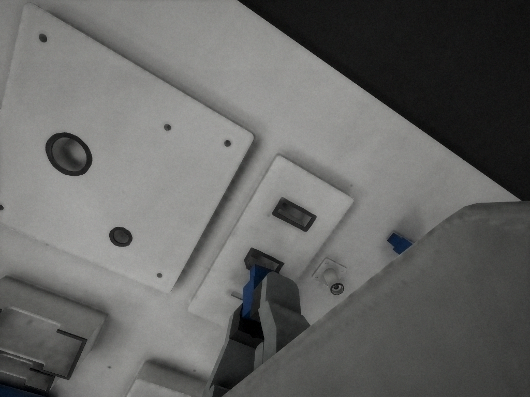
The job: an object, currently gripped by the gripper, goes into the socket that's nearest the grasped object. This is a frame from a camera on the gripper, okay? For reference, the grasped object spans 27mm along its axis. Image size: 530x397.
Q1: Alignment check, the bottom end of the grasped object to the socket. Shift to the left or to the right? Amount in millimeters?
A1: left, 1 mm
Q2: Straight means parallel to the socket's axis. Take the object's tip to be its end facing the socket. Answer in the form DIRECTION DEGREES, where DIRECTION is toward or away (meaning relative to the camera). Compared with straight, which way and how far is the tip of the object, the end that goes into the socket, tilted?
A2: toward 16
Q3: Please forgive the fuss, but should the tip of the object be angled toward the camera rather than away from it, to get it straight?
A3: No
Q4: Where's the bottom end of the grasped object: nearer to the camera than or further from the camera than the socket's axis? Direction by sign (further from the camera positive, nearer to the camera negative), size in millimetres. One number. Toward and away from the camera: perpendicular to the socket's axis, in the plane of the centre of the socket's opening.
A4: 3
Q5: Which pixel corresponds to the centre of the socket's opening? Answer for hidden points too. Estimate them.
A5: [262, 264]
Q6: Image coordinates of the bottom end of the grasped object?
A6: [263, 272]
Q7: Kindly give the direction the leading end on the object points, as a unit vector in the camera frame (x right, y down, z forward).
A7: [-0.06, -0.55, 0.83]
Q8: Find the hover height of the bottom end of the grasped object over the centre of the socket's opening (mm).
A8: 4 mm
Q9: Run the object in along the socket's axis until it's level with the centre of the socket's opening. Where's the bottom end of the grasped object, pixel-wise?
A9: [263, 268]
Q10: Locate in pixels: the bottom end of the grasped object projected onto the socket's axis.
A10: [262, 268]
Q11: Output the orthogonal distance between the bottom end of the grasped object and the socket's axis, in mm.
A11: 3 mm
